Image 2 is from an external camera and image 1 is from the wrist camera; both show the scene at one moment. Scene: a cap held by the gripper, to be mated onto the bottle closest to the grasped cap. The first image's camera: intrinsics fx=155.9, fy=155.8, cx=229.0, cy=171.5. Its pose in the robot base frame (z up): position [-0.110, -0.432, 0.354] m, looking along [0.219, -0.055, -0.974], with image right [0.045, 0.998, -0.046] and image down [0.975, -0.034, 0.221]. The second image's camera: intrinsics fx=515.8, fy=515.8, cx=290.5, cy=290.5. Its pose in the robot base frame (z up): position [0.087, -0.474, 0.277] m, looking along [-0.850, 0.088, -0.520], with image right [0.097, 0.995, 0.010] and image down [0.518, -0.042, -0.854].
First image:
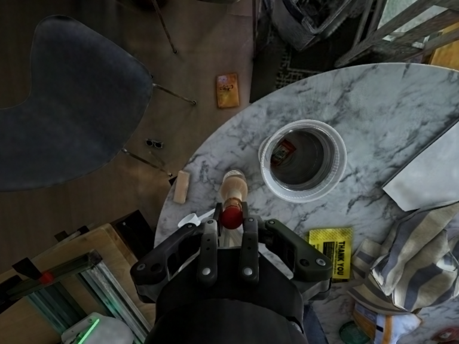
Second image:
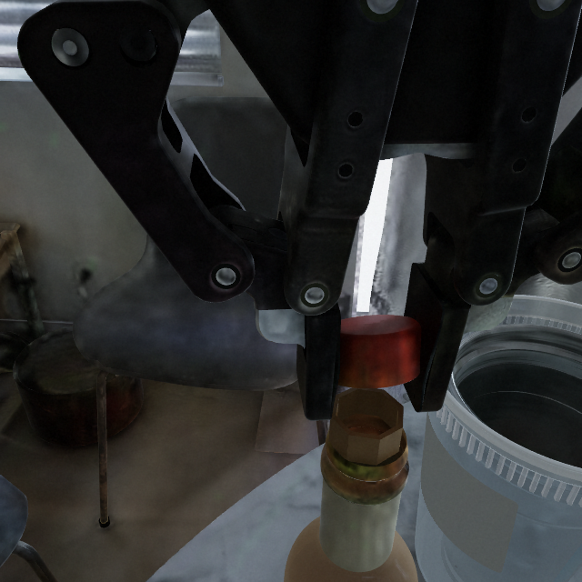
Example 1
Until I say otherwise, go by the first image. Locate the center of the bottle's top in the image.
(232, 212)
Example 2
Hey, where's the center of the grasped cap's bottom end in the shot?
(232, 217)
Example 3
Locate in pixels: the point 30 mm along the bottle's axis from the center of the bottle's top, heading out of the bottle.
(231, 225)
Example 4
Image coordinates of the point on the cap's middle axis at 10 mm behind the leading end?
(231, 218)
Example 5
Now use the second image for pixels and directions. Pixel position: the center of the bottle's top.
(367, 411)
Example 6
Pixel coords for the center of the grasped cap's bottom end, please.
(373, 372)
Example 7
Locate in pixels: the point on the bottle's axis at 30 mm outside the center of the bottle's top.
(377, 322)
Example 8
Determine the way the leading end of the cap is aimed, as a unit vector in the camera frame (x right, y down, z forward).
[0.06, 0.98, 0.16]
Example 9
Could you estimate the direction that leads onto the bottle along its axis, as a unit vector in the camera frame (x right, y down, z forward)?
[-0.01, 0.85, 0.52]
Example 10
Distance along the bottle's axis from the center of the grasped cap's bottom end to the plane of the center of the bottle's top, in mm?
13 mm
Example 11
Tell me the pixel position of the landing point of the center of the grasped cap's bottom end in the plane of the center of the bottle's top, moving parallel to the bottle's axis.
(368, 408)
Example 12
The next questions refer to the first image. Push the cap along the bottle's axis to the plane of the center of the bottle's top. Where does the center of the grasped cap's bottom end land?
(232, 211)
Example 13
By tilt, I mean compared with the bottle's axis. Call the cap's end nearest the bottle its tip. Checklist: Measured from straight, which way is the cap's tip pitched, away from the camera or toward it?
The tip is pitched 22° away from the camera.
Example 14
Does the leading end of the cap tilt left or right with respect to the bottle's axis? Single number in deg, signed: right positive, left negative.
4
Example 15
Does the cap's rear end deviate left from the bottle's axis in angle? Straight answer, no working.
Yes
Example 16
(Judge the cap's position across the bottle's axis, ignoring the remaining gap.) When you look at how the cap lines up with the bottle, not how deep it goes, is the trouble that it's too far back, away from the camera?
No
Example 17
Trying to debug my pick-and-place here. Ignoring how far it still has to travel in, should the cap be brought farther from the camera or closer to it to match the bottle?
Farther
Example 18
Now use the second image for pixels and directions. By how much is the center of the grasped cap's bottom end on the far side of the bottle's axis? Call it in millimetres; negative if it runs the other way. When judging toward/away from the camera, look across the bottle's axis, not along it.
1
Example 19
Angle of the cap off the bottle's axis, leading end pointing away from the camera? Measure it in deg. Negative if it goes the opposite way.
-21
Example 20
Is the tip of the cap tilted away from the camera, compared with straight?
No
